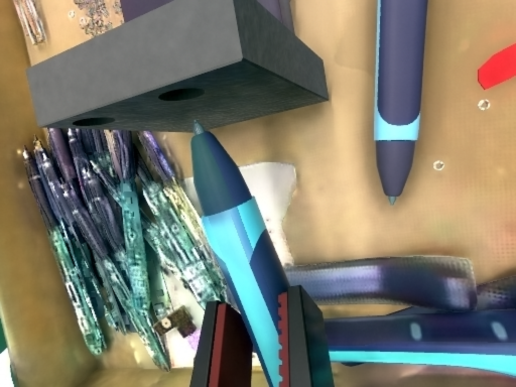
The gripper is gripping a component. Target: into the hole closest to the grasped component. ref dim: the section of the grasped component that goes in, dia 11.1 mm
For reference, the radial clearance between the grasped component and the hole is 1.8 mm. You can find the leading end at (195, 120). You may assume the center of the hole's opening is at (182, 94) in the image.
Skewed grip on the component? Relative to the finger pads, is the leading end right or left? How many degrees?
left, 1°

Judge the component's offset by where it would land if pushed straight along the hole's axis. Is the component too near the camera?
No

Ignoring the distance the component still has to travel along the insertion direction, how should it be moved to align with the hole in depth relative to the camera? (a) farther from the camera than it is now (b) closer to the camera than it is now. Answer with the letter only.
b

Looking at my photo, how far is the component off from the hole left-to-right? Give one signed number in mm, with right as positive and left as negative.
+3 mm

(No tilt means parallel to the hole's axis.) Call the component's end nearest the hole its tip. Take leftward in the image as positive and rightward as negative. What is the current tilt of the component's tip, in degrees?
10°

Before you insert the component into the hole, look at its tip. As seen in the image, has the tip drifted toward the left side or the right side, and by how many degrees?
The left side, 10 degrees

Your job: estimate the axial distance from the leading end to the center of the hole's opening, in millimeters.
7 mm

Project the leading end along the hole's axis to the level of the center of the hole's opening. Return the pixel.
(191, 98)

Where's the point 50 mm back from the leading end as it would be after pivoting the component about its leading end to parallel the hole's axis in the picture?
(221, 263)

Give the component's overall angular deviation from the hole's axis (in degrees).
10°
